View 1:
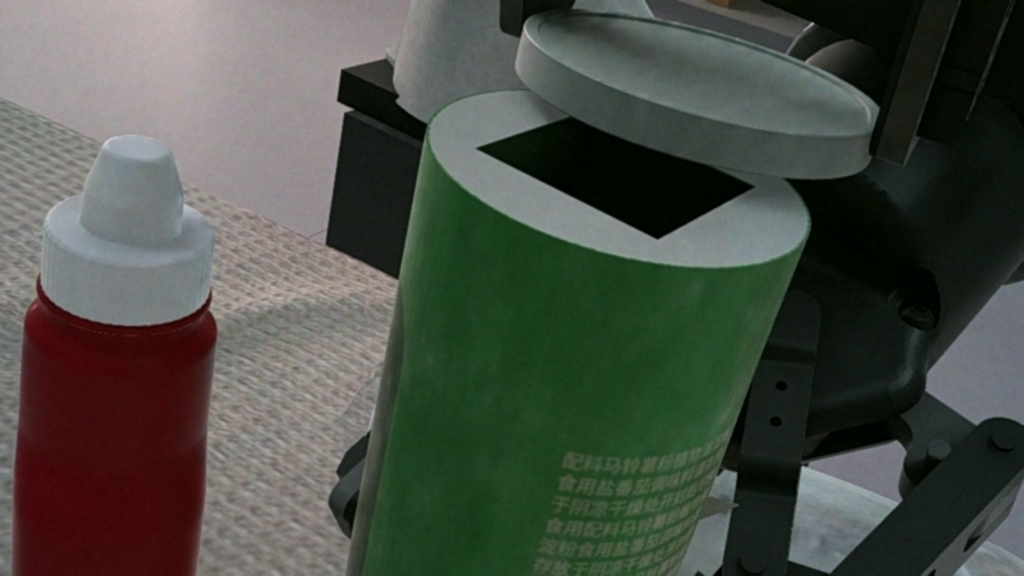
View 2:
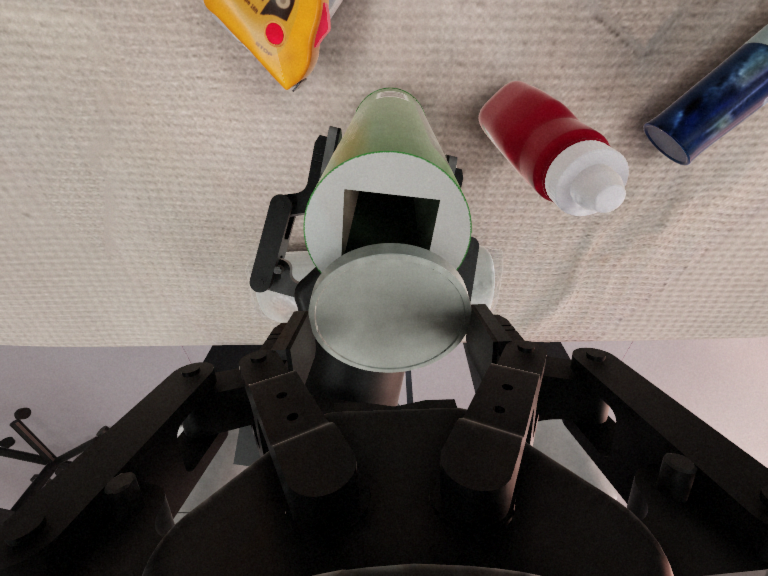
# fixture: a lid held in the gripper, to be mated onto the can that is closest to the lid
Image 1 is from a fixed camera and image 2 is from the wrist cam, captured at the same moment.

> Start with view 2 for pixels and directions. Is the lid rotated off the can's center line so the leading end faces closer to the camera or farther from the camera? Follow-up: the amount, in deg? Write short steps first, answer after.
Leading end at x=389, y=309
10 mm back along its center line: x=389, y=325
If it were straight, that would be at x=389, y=324
The difference has a component of 0.9 px farther from the camera
At about 1.78 px/mm, that's 0.9 / 1.78 = 0.5 mm
Its rear end leans asin(0.5 / 10) = 3° that way, so its leading end points closer to the camera
Final answer: closer, 3°

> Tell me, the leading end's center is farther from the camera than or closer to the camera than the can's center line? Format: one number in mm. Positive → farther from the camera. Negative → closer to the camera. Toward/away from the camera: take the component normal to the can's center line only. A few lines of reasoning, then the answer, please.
View 2: leading end at x=389, y=309, can at x=387, y=238
View 1: leading end at x=691, y=105, can at x=620, y=165
Let g be the gap along the axis, d the offset away from view 2's camera, and s the offset to the right in view 2
s ≈ 1.0 mm
In view 2 it looks 31.3 mm out along the axis: 0.46 g + 0.89 d - 0.01 s = 31.3
In view 1 it looks 14.5 mm out along the axis: 0.93 g + 0.34 d + 0.12 s = 14.5
Solving: g = 3.2 mm, d = 33.5 mm
Final answer: 33.5

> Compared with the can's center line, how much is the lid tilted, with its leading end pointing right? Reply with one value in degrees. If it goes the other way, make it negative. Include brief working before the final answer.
Leading end at x=389, y=309
10 mm back along its center line: x=389, y=325
If it were straight, that would be at x=389, y=324
The difference has a component of 0.3 px right
At about 2.37 px/mm, that's 0.3 / 2.37 = 0.1 mm
Its rear end leans asin(0.1 / 10) = 1° that way, so its leading end points left
Final answer: -1
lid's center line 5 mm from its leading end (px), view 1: x=699, y=80
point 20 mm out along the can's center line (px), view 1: x=651, y=52
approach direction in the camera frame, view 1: [-0.20, 0.85, 0.48]
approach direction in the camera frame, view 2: [0.01, -0.58, 0.81]
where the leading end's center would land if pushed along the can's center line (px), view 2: x=389, y=305
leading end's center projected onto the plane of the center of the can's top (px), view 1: x=687, y=119
